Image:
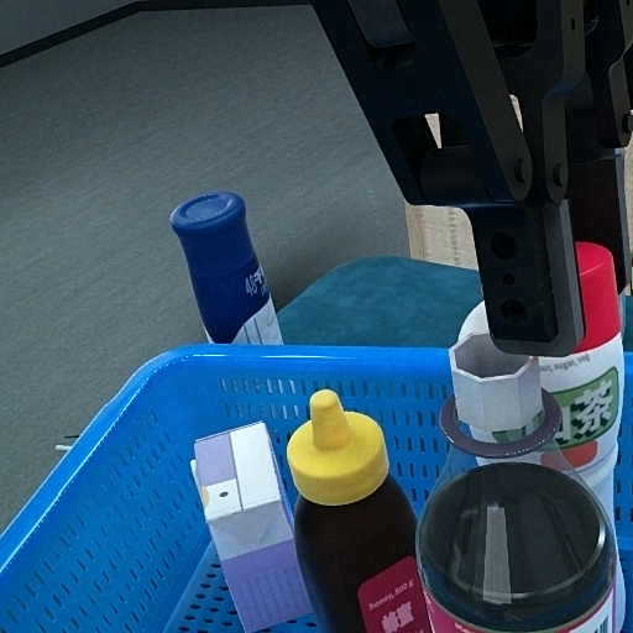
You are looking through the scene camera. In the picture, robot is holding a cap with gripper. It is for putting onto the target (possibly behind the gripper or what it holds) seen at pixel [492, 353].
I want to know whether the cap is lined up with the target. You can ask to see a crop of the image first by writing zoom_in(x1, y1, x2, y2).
zoom_in(333, 170, 633, 470)
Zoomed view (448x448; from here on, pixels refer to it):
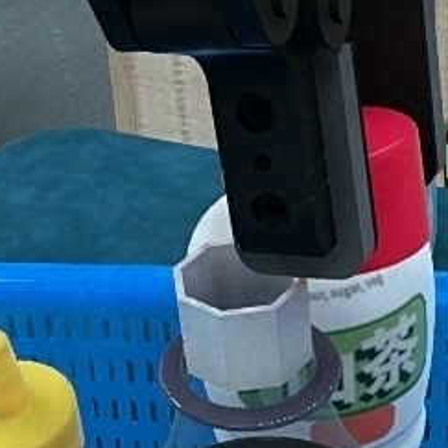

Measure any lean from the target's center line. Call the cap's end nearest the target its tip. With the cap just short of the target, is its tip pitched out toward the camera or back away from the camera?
Out toward the camera

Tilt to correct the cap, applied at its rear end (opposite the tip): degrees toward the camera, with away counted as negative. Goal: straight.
11°

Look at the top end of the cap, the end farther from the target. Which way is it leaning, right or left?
Left

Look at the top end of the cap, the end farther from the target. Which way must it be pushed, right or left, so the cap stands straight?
Right
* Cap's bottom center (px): (340, 240)
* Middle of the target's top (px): (238, 274)
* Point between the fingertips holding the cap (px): (343, 186)
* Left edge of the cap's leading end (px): (254, 253)
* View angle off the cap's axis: 66°
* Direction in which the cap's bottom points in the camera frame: [0.24, 0.91, 0.33]
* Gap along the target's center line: 5.8 mm
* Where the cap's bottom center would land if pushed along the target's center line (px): (342, 267)
